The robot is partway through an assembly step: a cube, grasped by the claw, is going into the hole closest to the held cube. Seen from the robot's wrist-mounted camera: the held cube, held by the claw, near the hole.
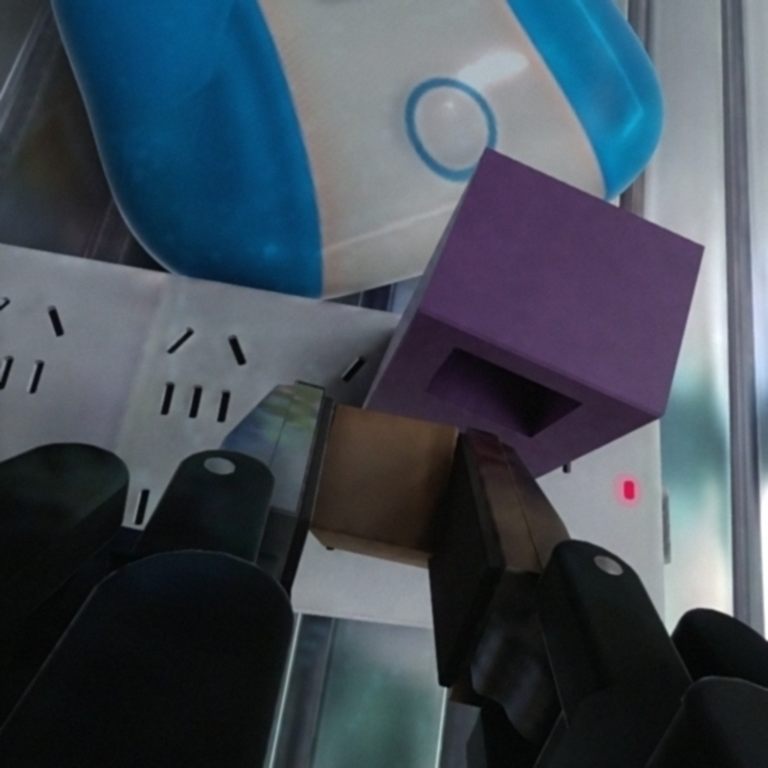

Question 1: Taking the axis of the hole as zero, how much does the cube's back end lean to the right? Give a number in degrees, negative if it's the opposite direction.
+9

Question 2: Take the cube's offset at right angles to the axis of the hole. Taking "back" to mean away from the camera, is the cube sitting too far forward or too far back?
too far back

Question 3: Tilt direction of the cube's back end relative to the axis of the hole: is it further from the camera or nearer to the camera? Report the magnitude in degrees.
Further, 1 degree

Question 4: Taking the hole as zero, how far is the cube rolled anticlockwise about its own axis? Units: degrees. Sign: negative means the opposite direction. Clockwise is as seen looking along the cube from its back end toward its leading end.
+14

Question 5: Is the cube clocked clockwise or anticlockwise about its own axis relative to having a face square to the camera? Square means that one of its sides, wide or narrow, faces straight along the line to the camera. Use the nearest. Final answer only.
Anticlockwise

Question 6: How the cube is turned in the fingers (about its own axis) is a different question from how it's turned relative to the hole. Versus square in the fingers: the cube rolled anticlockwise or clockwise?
Anticlockwise

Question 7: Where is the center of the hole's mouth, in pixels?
(496, 396)

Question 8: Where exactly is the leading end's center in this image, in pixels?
(398, 433)

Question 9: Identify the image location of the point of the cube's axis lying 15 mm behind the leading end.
(378, 521)

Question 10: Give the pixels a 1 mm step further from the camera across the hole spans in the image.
2.5

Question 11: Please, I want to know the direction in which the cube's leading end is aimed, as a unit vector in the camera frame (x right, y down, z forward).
[0.22, -0.91, 0.36]

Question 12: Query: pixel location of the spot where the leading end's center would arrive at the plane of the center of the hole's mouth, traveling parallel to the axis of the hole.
(418, 383)

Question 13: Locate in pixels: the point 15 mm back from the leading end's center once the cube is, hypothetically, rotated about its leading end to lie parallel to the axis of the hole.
(365, 516)
